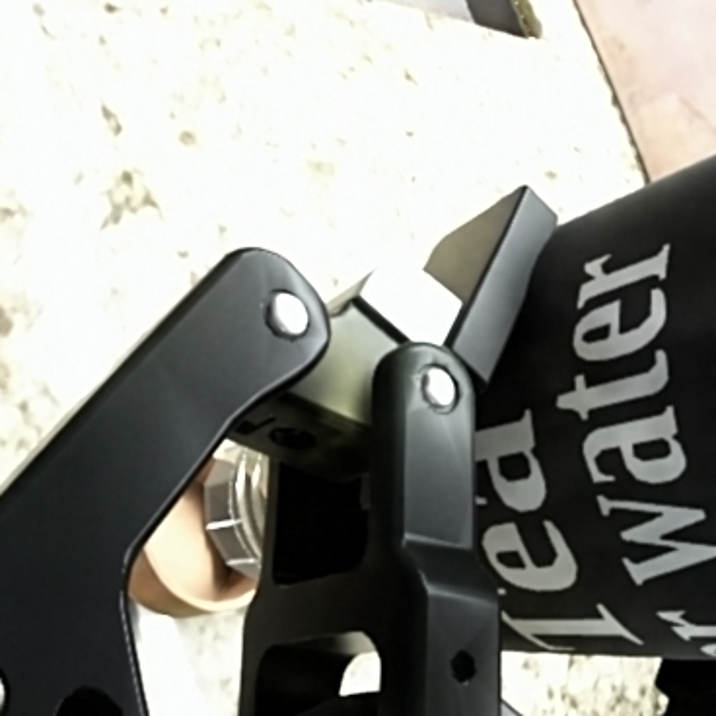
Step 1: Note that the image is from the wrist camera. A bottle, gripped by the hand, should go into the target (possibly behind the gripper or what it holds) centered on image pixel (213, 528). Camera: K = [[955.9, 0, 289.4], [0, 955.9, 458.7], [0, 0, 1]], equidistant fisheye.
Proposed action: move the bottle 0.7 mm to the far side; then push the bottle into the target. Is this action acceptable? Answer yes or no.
No. That move goes the wrong way. Swing the bottle's tail end 4° toward the top of the picture and 10° to the far side, pivoting on its leading end. Shift the bottle 0.7 mm to the near side. Then slide it straight in.
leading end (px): (276, 505)
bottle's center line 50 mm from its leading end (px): (384, 484)
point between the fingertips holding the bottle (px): (653, 355)
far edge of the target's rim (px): (270, 508)
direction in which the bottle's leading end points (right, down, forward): [-0.47, 0.13, 0.87]
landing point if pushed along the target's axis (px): (215, 526)
